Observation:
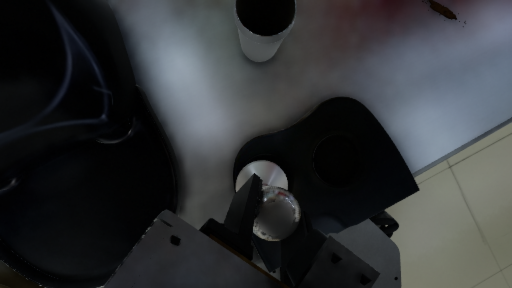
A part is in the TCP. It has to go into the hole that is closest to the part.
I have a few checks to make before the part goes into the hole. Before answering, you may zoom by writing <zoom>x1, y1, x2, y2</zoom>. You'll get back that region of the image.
<zoom>190, 120, 320, 250</zoom>
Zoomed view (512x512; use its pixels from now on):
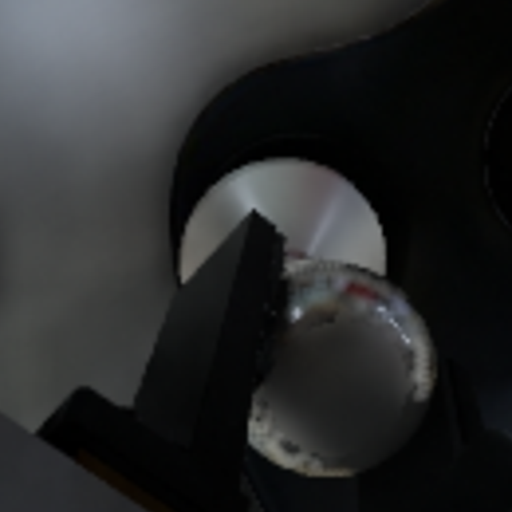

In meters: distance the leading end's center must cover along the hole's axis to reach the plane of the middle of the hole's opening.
Hard to tell when looking along the axis: probably 0.0030 to 0.0310 m. A side view would settle it.

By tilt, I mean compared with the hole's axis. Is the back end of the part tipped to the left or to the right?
right

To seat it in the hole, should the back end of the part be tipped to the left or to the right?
left

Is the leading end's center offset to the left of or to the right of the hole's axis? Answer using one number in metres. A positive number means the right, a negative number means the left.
-0.0064
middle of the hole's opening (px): (300, 244)
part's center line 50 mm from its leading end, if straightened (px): (301, 295)
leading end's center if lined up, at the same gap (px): (304, 249)
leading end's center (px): (281, 257)

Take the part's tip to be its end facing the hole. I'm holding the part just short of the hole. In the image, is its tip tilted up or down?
Up
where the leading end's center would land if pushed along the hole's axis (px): (278, 251)

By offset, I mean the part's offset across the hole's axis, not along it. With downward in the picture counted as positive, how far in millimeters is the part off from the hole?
+2.2 mm

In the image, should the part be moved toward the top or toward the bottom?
Top
